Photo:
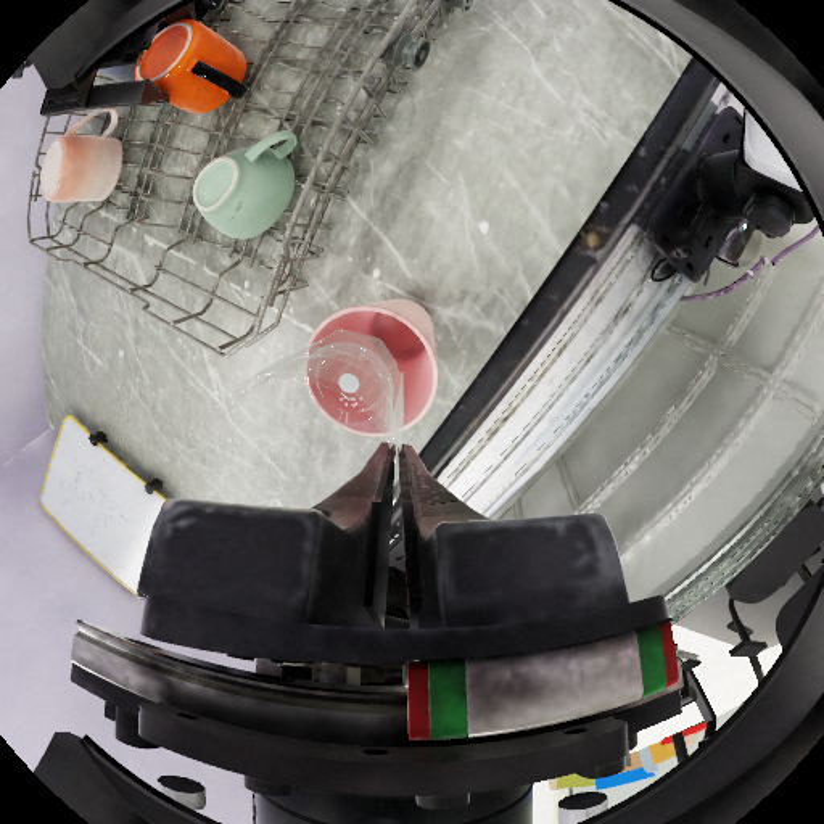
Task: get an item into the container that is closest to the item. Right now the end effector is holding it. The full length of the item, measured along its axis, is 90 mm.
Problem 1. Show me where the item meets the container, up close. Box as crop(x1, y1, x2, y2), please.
crop(210, 190, 500, 480)
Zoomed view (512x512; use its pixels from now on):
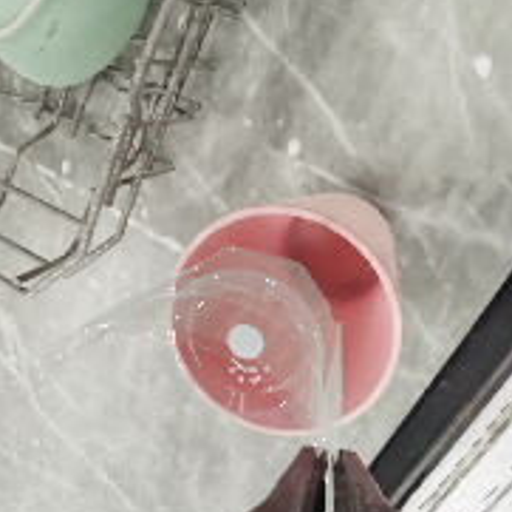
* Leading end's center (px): (249, 334)
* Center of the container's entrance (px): (278, 328)
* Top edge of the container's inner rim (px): (273, 213)
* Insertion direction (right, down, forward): [0.14, -0.43, 0.89]
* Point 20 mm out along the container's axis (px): (262, 349)
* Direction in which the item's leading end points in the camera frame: [0.08, -0.47, 0.88]
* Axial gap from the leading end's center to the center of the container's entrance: 3.2 mm
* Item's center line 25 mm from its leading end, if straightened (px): (227, 362)
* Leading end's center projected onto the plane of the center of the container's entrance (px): (252, 331)
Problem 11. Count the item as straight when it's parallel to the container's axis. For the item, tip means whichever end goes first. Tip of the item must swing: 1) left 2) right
2
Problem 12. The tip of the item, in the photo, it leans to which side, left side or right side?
left
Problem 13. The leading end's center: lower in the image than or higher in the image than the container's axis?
Lower
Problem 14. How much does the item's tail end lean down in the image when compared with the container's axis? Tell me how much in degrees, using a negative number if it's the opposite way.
2
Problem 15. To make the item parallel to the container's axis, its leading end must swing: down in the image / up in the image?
Down
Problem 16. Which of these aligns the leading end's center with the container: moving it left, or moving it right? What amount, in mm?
9.7 mm right
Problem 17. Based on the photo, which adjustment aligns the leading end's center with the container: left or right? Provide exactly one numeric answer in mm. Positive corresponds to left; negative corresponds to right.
-9.7
